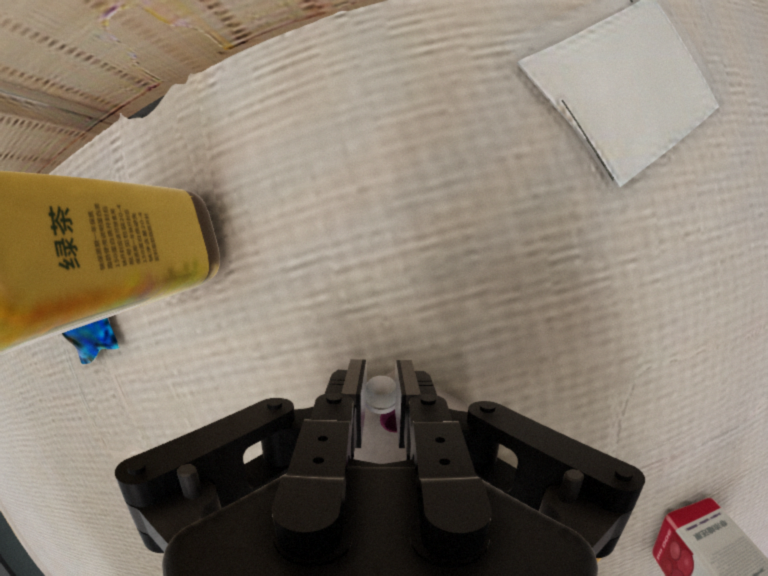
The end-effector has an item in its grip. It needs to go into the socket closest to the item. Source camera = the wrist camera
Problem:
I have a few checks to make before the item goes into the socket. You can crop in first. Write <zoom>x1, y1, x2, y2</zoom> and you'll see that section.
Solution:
<zoom>330, 370, 430, 470</zoom>
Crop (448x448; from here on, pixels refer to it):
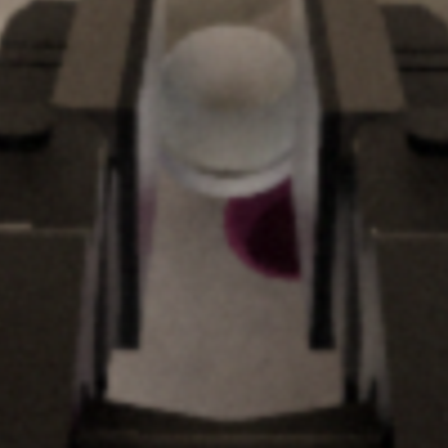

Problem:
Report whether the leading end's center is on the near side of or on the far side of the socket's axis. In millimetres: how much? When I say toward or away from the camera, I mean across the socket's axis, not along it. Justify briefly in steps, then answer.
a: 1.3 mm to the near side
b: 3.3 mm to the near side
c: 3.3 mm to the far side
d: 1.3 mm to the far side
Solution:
Leading end at x=228, y=145, socket at x=302, y=211
Gap along the axis ≈ 17.7 mm
Pushed straight in, it lands at x=268, y=236
Its miss has a component of 10.1 px to the near side
Scale that way ≈ 7.79 px/mm
Offset = 10.1 / 7.79 = 1.3 mm
Answer: a

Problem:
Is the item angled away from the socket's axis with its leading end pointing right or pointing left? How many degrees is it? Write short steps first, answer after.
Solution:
Leading end at x=228, y=145
10 mm back along its center line: x=230, y=71
If it were straight, that would be at x=202, y=86
The difference has a component of 31.1 px right
At about 10.78 px/mm, that's 31.1 / 10.78 = 2.9 mm
Its tail end leans asin(2.9 / 10) = 17° that way, so its leading end points left
Answer: left, 17 degrees

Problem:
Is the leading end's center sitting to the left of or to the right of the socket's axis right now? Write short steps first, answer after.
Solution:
Leading end at x=228, y=145, socket at x=302, y=211
Gap along the axis ≈ 17.7 mm
Pushed straight in, it lands at x=268, y=236
Its miss has a component of 41.3 px left
Scale that way ≈ 9.52 px/mm
Offset = 41.3 / 9.52 = 4.3 mm
Answer: left

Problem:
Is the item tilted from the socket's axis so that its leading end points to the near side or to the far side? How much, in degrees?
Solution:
near side, 5 degrees
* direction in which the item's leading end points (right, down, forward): [-0.02, 0.88, 0.47]
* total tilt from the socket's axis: 17 degrees
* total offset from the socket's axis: 4.5 mm
